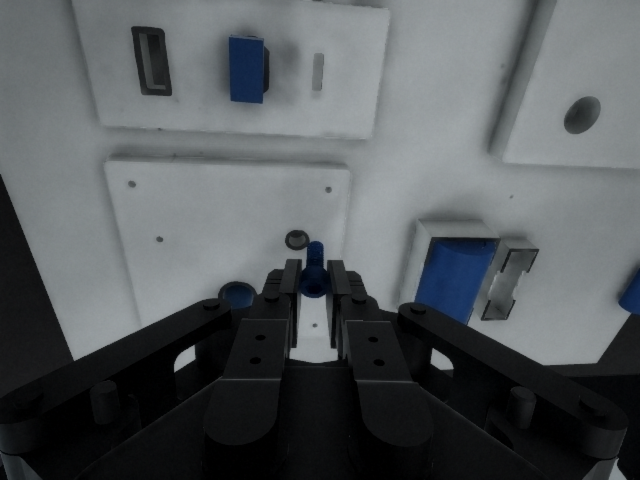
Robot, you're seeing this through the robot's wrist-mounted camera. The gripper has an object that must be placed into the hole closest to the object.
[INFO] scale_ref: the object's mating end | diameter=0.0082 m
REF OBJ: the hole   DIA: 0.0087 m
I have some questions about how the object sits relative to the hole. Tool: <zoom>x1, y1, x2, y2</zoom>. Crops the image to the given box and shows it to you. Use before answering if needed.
<zoom>270, 200, 380, 310</zoom>
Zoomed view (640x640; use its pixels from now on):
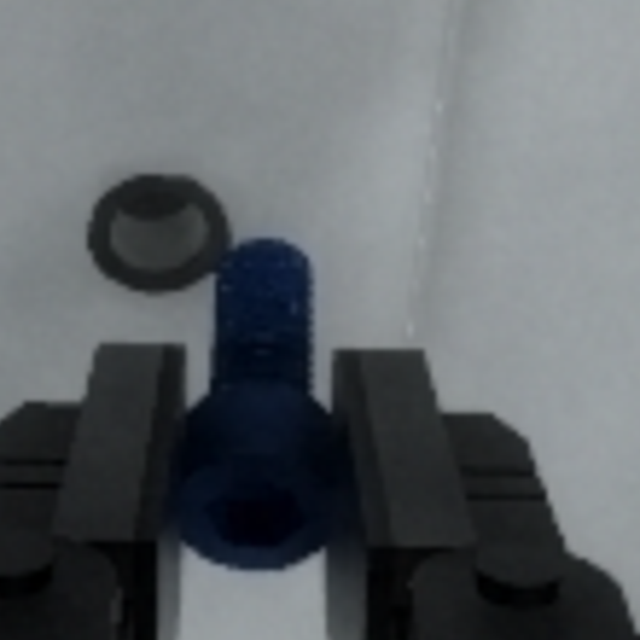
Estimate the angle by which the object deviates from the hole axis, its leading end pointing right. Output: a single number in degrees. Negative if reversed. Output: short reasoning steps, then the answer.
Leading end at (264, 271)
20 mm back along its center line: (257, 435)
If it were straight, that would be at (290, 409)
The difference has a component of 36.5 px left
At about 12.92 px/mm, that's 36.5 / 12.92 = 2.8 mm
Its rear end leans asin(2.8 / 20) = 8° that way, so its leading end points right
Answer: 8
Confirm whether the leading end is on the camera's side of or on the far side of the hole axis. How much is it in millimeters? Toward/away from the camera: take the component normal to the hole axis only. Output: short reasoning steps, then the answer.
Leading end at (264, 271), hole at (158, 235)
Gap along the axis ≈ 11.3 mm
Pushed straight in, it lands at (251, 204)
Its miss has a component of 16.3 px towards the camera
Scale that way ≈ 9.52 px/mm
Offset = 16.3 / 9.52 = 1.7 mm
Answer: camera's side, 1.7 mm
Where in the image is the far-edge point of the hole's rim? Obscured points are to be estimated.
(165, 276)
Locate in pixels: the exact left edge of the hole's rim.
(110, 242)
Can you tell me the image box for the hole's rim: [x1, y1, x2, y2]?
[109, 192, 207, 275]
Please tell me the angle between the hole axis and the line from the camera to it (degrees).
31 deg
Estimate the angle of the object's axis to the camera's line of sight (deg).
40 deg
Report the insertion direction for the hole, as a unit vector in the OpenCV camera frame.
[-0.11, -0.52, 0.85]
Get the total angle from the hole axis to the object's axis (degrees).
10 deg
